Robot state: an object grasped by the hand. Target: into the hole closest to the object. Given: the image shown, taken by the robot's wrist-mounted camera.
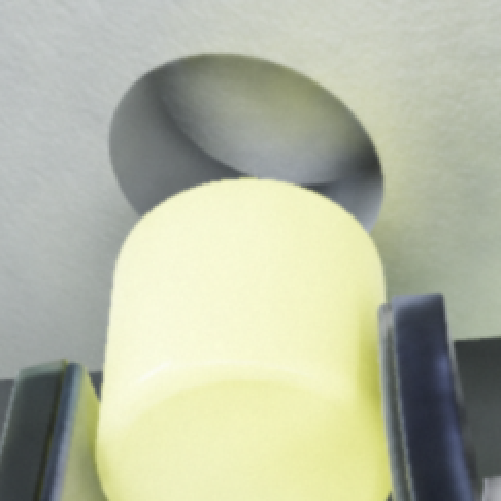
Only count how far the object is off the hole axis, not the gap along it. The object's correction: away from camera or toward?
Toward the camera.
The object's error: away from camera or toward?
Away from the camera.
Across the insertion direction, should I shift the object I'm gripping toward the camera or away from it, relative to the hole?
I should shift it toward the camera.
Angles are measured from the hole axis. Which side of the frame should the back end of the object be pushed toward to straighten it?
Left
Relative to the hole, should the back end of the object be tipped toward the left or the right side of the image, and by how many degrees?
Toward the left side, 12 degrees
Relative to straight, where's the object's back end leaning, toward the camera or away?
It's leaning toward the camera.
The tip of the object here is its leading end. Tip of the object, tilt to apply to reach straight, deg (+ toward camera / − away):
8°
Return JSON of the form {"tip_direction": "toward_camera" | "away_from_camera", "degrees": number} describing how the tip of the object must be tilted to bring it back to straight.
{"tip_direction": "toward_camera", "degrees": 8}
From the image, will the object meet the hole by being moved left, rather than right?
Yes
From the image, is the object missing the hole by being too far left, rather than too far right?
No
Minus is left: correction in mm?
-5.3 mm
